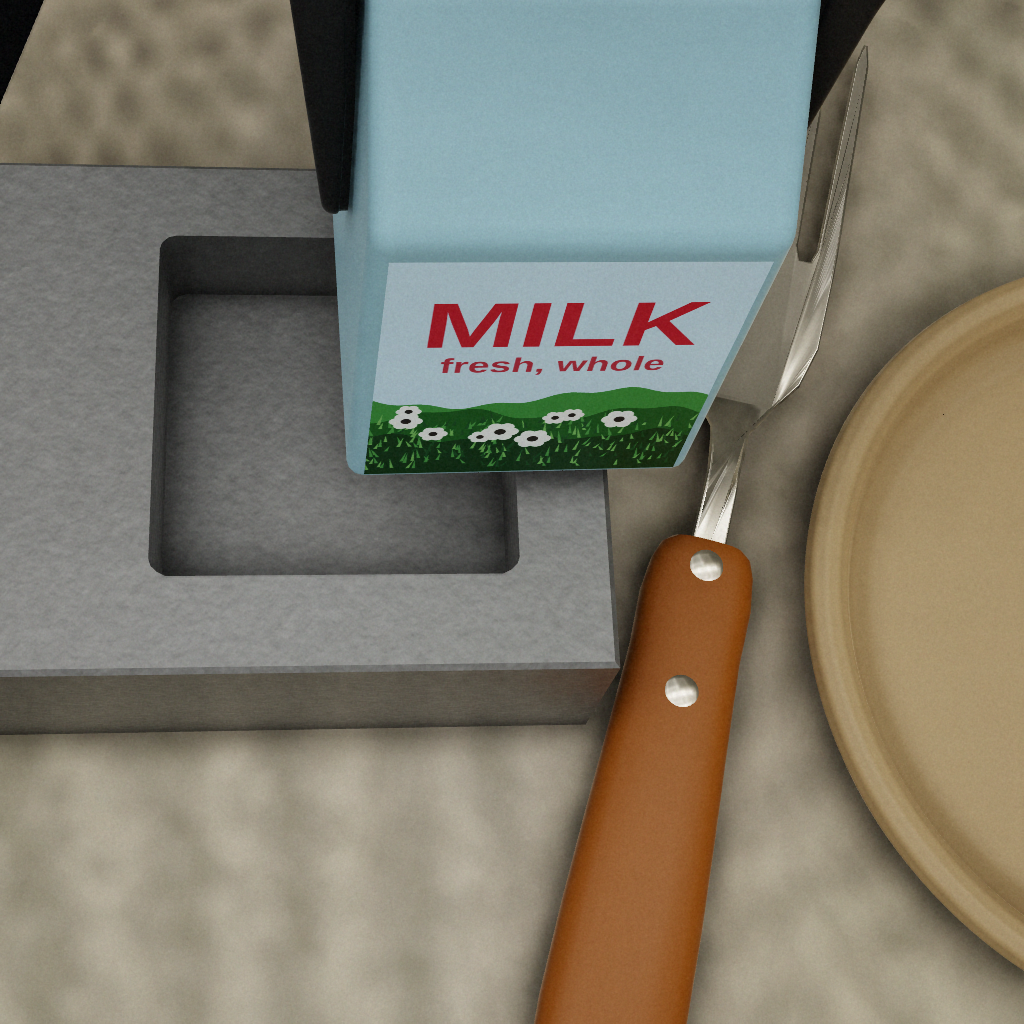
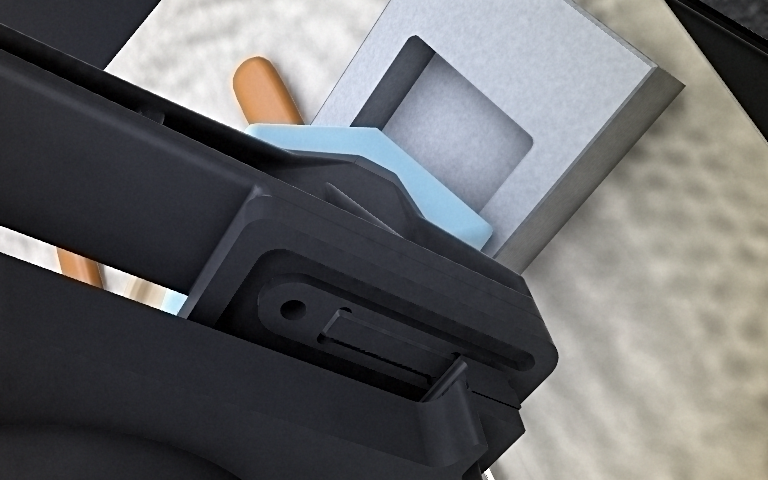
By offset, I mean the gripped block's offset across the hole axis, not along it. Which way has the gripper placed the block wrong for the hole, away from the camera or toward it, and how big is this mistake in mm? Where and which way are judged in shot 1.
Away from the camera, 13.4 mm.
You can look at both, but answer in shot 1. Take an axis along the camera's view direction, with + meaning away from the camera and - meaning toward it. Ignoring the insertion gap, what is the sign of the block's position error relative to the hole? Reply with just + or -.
+
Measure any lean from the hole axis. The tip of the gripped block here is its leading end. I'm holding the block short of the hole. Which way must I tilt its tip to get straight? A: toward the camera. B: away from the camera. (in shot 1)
B
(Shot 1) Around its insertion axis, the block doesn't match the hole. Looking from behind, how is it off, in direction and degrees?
Counter-clockwise by 2°
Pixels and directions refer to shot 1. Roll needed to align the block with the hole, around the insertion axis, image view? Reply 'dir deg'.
cw 2
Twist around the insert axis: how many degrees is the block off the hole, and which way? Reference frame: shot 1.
2°, counterclockwise
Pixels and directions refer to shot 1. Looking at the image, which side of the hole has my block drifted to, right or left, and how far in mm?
Right, 22.1 mm
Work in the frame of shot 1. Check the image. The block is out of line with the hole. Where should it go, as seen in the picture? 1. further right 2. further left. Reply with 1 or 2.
2
